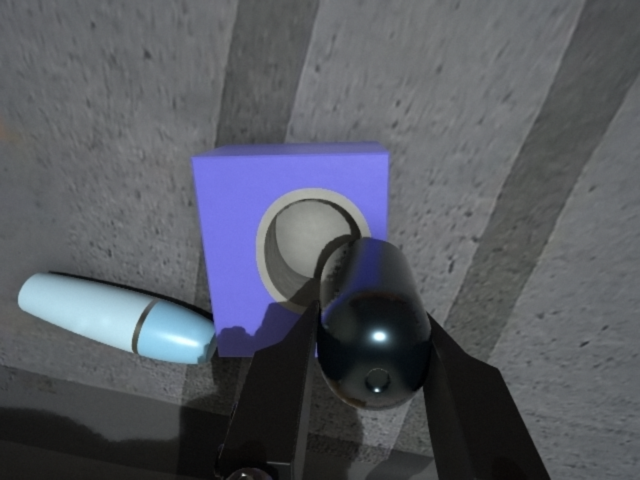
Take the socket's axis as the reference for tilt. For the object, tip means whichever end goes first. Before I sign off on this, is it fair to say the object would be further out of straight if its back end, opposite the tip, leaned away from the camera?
Yes
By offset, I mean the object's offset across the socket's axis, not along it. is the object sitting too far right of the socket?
yes
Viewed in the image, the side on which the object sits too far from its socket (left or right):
Right
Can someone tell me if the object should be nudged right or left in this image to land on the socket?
It should be nudged left.
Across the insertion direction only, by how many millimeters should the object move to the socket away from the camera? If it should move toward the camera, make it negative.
-9.4 mm
